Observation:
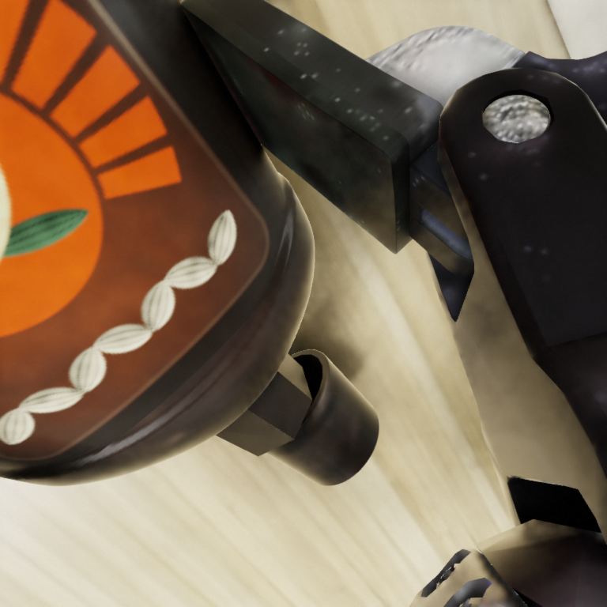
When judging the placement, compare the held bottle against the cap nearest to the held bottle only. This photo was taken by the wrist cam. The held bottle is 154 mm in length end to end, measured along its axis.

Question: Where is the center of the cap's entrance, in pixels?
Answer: (284, 394)
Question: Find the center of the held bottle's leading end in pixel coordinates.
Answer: (266, 403)
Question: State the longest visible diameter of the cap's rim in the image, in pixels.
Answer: 100
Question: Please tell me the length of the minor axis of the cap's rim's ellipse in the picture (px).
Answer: 51
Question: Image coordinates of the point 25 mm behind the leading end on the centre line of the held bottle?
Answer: (207, 363)
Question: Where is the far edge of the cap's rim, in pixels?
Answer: (266, 380)
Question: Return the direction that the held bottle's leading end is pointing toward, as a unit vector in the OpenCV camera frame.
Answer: [0.43, 0.51, 0.74]
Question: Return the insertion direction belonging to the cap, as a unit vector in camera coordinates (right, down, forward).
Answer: [0.65, 0.63, 0.42]
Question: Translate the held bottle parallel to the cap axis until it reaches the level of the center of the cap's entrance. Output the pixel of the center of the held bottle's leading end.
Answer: (284, 418)
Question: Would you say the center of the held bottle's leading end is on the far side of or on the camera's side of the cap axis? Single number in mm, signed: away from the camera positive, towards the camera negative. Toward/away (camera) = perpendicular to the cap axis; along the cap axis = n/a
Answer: -7.2
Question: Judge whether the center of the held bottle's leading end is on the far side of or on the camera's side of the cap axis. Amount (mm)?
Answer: 7.2 mm to the camera's side
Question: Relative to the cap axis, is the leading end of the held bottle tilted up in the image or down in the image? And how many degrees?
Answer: 1° up
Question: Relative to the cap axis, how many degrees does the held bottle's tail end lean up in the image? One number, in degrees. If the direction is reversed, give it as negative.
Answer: -1
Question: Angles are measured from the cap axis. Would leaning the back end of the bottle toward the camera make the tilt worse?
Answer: Yes
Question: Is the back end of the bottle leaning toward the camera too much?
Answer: Yes
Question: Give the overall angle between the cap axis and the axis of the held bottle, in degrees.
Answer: 24
